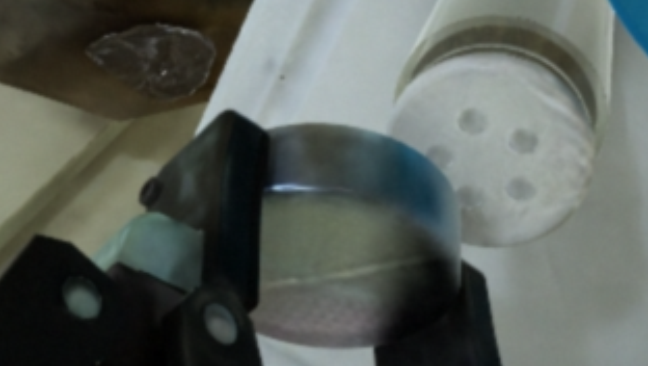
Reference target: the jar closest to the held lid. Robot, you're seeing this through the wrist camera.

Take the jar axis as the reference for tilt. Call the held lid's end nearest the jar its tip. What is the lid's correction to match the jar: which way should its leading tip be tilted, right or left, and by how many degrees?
Right, 15 degrees

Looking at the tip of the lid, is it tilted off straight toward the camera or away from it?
Toward

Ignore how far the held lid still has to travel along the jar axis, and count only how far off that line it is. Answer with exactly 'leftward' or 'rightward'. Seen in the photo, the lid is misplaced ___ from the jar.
leftward

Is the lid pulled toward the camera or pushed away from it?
pushed

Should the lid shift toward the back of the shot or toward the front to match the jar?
Toward the front

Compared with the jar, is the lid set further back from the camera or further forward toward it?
Further back
